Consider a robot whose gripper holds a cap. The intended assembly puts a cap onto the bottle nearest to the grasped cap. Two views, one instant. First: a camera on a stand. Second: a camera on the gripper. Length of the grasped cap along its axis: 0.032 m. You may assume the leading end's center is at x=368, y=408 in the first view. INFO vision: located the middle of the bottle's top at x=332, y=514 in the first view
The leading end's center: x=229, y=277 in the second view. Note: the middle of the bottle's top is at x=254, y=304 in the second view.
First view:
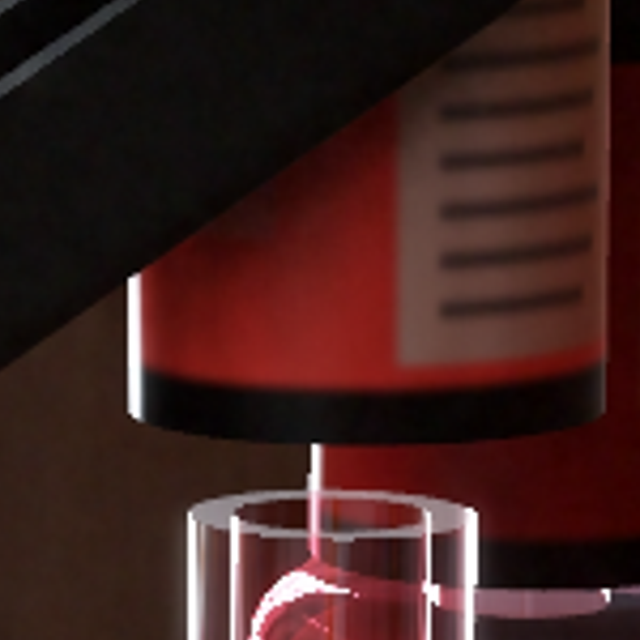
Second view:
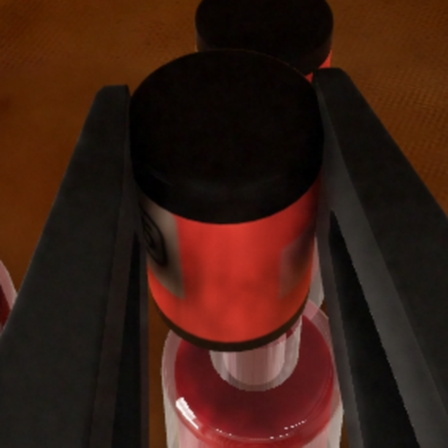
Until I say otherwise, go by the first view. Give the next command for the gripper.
Move the cap 1.6 mm left and 3.4 mm closer to the camera. Then push it straight on.
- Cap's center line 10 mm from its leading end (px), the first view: x=367, y=190
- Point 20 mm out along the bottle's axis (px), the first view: x=338, y=75
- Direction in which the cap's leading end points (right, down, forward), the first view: [0.01, 0.98, 0.19]
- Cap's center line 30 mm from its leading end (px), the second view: x=224, y=121
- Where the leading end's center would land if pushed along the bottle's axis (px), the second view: x=229, y=295
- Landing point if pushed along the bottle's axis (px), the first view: x=366, y=502
